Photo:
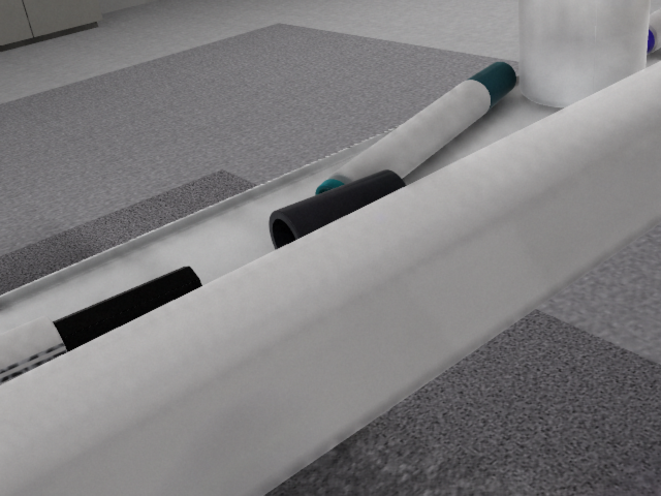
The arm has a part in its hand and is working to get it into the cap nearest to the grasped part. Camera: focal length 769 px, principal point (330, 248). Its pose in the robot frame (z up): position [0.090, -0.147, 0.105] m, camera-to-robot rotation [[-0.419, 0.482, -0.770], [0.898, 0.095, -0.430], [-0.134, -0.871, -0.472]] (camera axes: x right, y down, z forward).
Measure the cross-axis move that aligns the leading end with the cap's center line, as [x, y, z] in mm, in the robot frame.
[0.0, -0.1, 1.7]
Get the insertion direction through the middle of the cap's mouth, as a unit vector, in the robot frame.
[-0.86, 0.52, 0.00]
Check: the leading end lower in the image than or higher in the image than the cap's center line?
Lower
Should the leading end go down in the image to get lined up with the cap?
No
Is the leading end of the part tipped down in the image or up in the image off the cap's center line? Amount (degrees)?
Up, 1 deg
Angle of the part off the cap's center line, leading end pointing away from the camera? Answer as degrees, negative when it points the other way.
+1
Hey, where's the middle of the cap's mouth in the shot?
(287, 242)
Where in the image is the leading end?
(195, 287)
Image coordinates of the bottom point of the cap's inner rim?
(297, 267)
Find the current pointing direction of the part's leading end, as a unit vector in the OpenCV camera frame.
[0.81, -0.37, 0.46]
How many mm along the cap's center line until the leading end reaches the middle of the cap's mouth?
30.2 mm
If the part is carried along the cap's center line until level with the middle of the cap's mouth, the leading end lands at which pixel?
(288, 247)
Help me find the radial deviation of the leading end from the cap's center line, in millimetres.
1.7 mm
